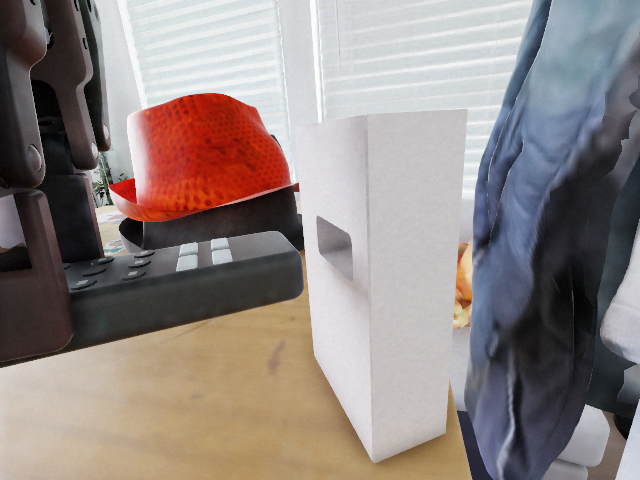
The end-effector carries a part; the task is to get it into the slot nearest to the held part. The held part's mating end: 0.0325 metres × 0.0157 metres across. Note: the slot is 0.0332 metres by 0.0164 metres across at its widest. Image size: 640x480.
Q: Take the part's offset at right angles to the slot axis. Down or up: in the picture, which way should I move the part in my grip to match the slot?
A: up
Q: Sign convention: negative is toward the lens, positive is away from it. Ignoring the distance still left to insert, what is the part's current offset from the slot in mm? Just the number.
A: 4
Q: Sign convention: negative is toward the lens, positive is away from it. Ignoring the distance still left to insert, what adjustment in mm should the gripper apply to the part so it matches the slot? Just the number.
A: -4
